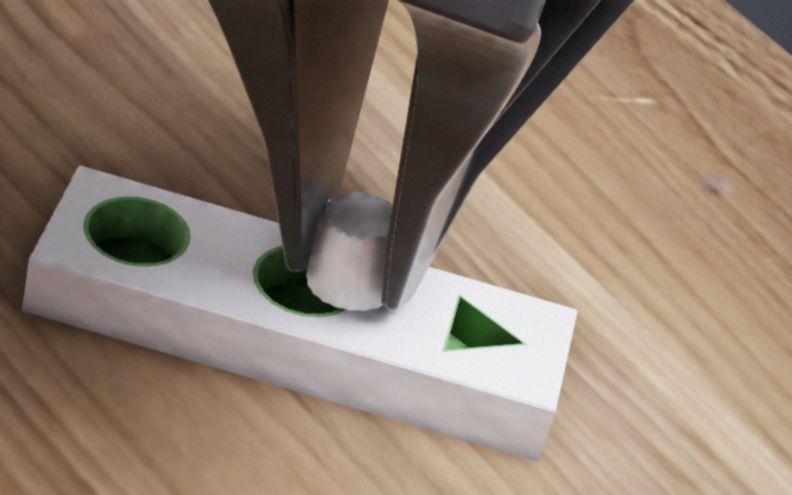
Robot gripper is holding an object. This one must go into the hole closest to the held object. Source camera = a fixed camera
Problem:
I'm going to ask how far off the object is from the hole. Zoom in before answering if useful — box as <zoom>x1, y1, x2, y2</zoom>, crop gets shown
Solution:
<zoom>190, 130, 470, 410</zoom>
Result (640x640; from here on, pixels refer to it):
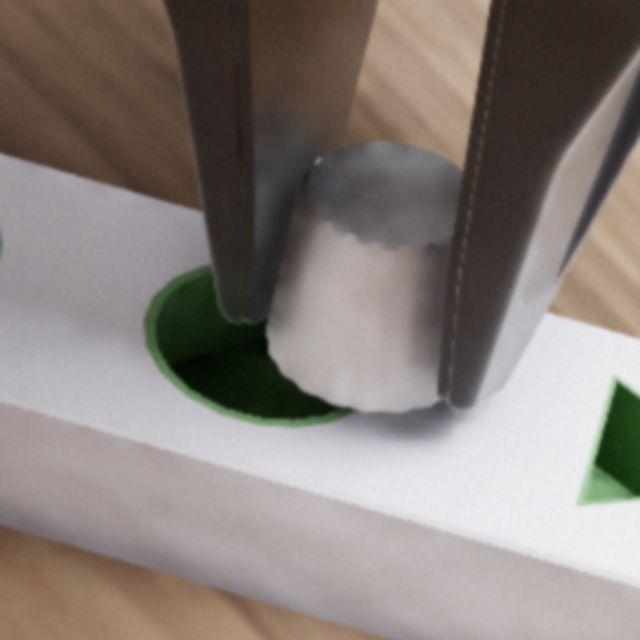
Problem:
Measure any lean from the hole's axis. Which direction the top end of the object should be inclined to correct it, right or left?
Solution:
It should be inclined to the right.
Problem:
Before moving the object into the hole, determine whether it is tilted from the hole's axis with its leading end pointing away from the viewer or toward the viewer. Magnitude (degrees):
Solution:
2° toward
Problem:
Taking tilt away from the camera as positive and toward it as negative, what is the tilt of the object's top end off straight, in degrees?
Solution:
+2°
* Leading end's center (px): [371, 346]
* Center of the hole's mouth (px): [266, 343]
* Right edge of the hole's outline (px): [376, 369]
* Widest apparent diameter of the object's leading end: 208 px
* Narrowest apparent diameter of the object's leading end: 128 px
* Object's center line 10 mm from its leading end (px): [384, 251]
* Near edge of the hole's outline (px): [247, 415]
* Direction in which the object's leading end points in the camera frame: [-0.13, 0.79, 0.60]
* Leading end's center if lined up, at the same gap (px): [270, 325]
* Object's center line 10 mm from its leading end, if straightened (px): [393, 255]
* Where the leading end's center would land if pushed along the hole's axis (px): [366, 363]
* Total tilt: 5°
